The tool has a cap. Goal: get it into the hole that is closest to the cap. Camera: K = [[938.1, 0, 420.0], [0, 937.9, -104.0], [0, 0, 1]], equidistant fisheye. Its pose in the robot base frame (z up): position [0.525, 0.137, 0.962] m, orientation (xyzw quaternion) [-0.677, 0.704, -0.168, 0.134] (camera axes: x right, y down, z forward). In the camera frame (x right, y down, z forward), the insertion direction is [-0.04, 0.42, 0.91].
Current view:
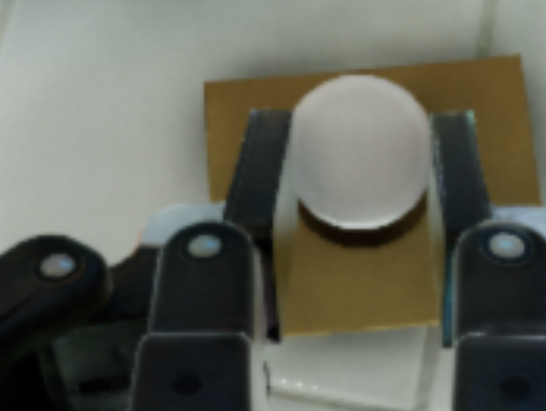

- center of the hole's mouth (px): [360, 174]
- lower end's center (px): [359, 156]
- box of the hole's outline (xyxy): [285, 101, 435, 247]
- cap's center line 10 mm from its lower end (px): [359, 150]
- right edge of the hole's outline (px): [435, 174]
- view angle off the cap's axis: 6.0°
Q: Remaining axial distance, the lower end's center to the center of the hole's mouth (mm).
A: Unclear from nearly end-on: probably 23 to 44 mm. A look from the side would settle it.
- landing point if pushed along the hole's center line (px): [362, 176]
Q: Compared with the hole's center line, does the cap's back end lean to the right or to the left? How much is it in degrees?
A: 1.3° right
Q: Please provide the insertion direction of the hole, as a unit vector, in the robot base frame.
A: [0.00, 0.00, -1.00]
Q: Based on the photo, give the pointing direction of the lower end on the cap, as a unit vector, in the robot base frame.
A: [0.05, 0.02, -1.00]
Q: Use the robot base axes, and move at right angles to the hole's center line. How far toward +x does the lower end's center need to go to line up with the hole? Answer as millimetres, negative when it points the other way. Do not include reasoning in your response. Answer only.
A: 0.6
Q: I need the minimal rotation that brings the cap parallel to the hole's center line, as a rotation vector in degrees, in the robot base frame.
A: [-1, 3, 0]
